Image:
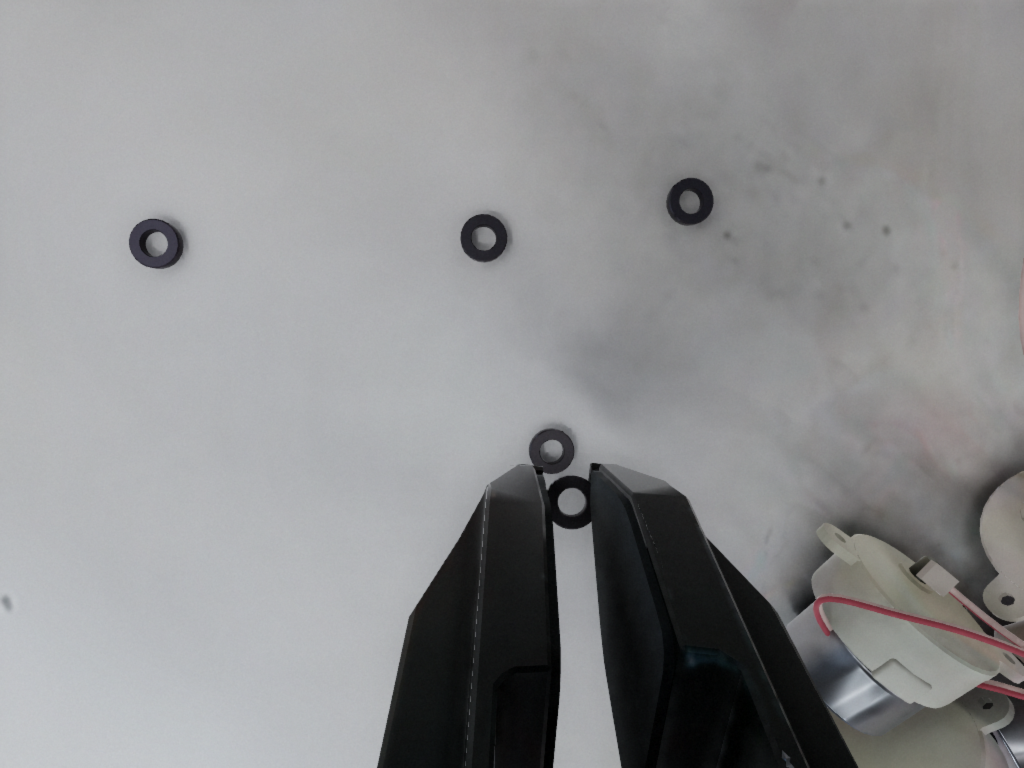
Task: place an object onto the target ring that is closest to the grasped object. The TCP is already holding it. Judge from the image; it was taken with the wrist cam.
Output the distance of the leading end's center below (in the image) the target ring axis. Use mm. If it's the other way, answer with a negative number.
5.6

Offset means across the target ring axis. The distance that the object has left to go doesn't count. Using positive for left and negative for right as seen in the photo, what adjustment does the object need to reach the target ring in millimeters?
+1.0 mm

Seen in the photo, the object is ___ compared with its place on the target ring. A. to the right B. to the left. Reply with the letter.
A

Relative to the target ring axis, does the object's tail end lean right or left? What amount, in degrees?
left, 5 degrees

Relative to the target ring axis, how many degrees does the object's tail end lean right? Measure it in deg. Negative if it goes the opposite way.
-5

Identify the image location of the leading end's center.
(571, 500)

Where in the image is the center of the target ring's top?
(552, 451)

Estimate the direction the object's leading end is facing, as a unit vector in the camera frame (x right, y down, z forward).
[0.01, 0.05, 1.00]

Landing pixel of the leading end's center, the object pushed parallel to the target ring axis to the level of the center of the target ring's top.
(556, 478)
